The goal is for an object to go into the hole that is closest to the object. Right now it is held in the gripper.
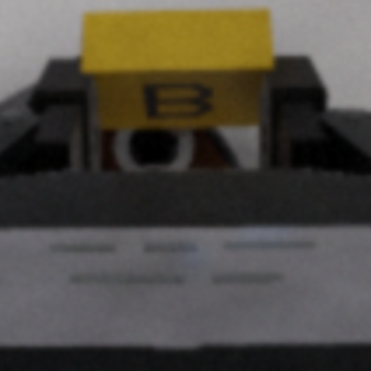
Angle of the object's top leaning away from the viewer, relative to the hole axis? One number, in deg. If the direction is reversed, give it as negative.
-2

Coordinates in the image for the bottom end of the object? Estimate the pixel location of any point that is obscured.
[179, 124]

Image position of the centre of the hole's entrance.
[154, 145]

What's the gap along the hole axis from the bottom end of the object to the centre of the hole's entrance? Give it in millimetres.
9 mm

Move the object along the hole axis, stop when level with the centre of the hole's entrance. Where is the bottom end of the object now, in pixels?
[179, 143]

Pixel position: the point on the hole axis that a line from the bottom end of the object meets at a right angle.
[153, 126]
